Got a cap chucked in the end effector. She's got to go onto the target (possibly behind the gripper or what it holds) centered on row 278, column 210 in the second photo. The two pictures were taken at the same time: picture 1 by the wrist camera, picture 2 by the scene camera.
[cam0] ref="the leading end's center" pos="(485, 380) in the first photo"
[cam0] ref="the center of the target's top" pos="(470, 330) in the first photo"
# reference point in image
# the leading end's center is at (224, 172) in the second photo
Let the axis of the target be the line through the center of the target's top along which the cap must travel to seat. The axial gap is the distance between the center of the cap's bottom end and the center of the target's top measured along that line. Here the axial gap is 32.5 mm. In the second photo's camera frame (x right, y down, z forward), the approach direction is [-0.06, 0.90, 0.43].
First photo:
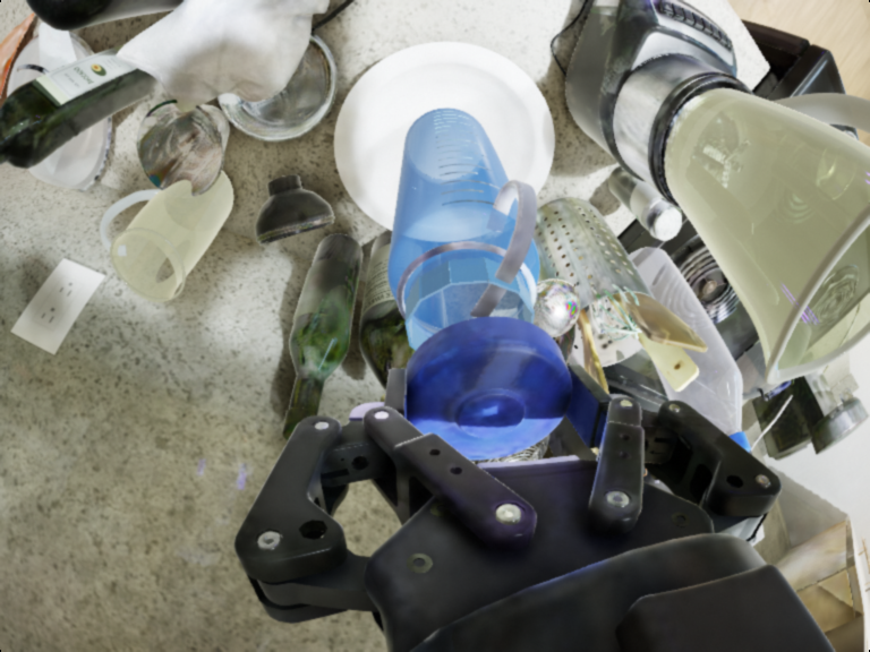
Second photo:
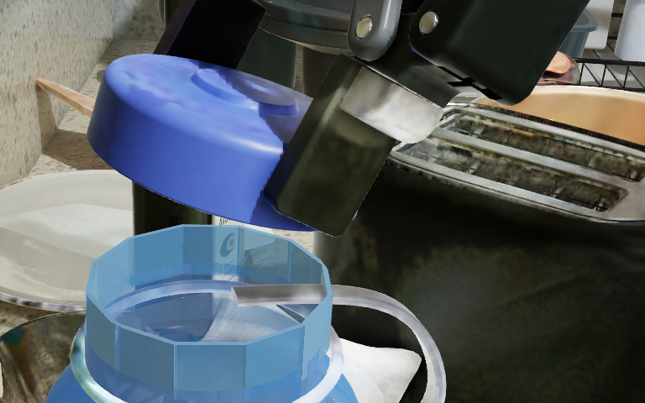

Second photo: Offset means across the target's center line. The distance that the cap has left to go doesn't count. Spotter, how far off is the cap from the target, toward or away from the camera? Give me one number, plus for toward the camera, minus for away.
+2.7 mm
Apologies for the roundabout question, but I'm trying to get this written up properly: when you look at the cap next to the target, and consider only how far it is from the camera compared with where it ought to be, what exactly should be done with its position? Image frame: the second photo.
Move it farther from the camera
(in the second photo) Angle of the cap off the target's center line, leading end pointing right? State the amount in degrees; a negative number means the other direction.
-13
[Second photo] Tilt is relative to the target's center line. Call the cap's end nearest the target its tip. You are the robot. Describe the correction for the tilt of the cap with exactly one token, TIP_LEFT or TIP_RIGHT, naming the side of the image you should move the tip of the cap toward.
TIP_RIGHT
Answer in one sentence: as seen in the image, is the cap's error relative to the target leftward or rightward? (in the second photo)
Its error is rightward.
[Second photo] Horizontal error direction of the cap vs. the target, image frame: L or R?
R
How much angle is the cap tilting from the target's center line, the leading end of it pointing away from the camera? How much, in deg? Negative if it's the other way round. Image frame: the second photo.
-6
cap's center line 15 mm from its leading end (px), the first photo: (490, 403)
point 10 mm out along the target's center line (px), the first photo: (472, 345)
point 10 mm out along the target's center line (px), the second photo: (210, 245)
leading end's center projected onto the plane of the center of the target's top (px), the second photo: (222, 283)
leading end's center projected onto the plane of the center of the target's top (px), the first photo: (478, 327)
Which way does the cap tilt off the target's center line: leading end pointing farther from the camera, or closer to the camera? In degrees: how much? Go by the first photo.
14° farther
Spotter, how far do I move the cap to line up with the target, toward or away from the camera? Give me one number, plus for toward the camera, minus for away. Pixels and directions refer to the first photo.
-1.0 mm
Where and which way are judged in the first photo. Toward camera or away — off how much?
1.0 mm toward the camera.
